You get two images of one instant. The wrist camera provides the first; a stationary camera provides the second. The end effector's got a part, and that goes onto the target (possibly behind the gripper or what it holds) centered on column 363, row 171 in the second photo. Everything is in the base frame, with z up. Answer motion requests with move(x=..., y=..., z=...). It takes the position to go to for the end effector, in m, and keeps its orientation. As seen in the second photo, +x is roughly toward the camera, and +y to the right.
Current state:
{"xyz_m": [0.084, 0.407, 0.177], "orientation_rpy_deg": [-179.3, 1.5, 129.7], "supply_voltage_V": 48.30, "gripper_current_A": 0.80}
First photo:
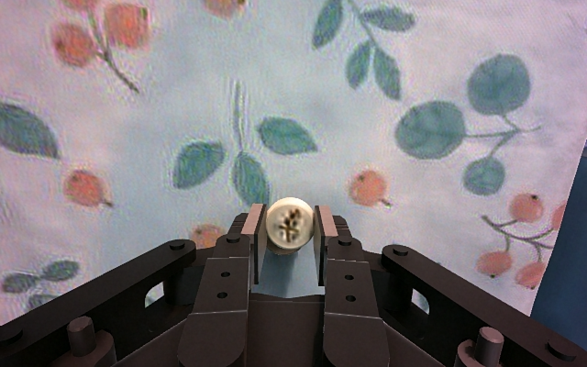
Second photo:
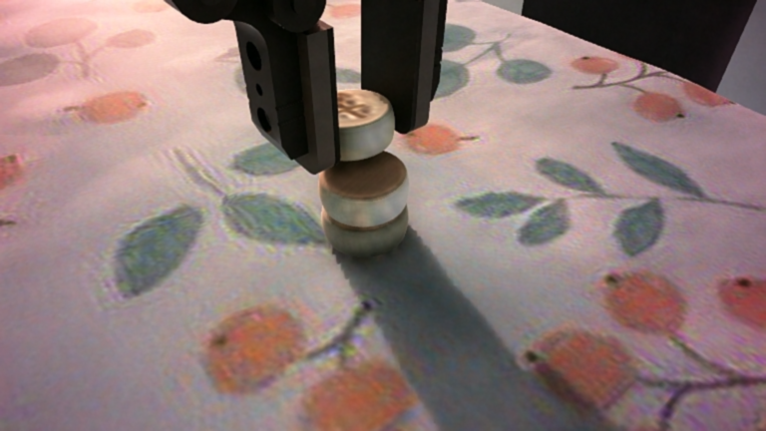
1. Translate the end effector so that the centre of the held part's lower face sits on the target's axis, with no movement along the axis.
move(x=0.094, y=0.411, z=0.177)
